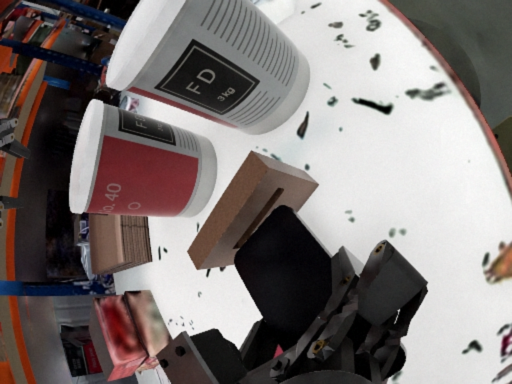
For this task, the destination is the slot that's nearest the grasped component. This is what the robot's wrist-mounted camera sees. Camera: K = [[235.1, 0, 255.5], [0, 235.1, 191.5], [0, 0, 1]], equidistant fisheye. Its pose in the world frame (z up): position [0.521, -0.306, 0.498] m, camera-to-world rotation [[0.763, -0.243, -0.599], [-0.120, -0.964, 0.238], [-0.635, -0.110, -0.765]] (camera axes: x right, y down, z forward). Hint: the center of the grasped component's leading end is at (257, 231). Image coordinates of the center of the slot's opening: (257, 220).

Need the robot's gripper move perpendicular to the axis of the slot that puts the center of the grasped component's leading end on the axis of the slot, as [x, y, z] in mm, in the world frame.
[3.8, 2.8, -3.1]
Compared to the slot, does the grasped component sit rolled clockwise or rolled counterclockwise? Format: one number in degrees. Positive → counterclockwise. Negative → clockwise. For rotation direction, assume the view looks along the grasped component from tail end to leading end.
-5
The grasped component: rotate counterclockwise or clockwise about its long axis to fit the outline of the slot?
counterclockwise
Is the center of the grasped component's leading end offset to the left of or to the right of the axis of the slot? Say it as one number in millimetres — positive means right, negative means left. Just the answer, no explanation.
-5.6
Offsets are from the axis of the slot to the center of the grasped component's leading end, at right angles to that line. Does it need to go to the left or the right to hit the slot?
right
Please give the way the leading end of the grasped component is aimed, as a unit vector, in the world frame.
[-0.59, 0.80, -0.14]
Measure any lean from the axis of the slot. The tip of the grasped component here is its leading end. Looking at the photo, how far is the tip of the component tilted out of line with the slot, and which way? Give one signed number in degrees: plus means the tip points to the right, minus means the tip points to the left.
4°
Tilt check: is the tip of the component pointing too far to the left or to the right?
right
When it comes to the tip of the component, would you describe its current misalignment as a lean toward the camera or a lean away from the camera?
Away
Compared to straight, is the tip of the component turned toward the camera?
No
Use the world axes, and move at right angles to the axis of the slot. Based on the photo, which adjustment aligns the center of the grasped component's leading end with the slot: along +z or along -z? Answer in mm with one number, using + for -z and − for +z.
3.1
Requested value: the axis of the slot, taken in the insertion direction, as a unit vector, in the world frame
[-0.59, 0.81, 0.00]
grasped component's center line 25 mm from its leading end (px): (271, 252)
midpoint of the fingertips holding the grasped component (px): (306, 291)
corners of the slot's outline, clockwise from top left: (278, 187), (285, 188), (239, 248), (231, 249)
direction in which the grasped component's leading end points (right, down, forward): [-0.45, -0.61, 0.65]
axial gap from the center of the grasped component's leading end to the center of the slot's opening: 8.9 mm
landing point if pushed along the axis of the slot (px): (252, 224)
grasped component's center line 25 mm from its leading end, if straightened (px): (273, 251)
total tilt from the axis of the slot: 8°
